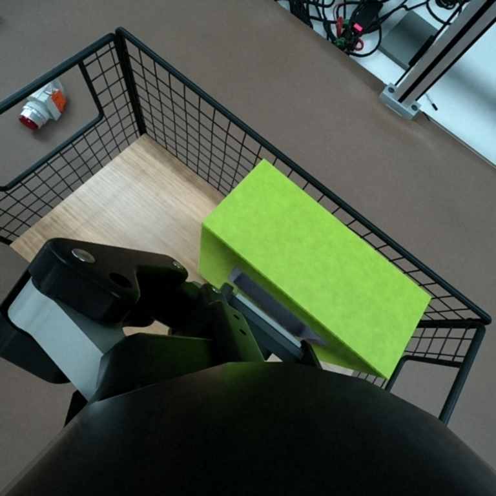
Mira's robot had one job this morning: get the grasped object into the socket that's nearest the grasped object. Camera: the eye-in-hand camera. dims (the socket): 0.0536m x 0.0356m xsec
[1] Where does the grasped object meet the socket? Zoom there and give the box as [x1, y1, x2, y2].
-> [210, 210, 380, 380]
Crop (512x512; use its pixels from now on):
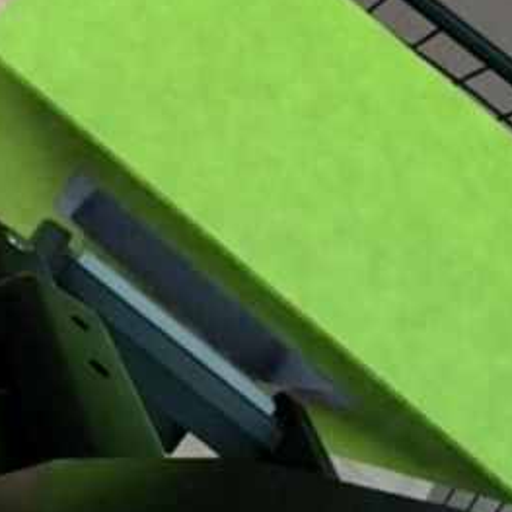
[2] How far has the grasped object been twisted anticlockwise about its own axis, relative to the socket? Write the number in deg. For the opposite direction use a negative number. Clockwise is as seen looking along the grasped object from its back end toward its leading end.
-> -1
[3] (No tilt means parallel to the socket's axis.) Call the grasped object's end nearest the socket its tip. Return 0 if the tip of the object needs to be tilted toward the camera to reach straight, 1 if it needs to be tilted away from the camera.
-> 1
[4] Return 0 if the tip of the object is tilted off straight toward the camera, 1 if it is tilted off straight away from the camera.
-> 0
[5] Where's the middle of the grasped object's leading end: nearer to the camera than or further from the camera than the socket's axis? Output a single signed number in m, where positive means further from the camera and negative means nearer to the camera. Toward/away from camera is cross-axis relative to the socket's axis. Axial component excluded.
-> 0.0042
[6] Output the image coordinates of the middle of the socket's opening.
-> [188, 295]
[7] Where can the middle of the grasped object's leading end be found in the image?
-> [172, 316]
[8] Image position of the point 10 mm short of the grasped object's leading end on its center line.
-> [140, 358]
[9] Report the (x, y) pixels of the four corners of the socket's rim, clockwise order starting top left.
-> [96, 187], [339, 392], [264, 383], [68, 217]
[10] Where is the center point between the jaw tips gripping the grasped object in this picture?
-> [142, 349]
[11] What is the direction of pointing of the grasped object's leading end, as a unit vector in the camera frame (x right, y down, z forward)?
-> [0.62, -0.77, 0.12]
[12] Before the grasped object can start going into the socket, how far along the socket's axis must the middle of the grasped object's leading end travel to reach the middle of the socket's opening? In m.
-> 0.0042 m
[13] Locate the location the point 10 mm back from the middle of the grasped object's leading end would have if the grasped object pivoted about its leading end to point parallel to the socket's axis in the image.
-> [141, 358]
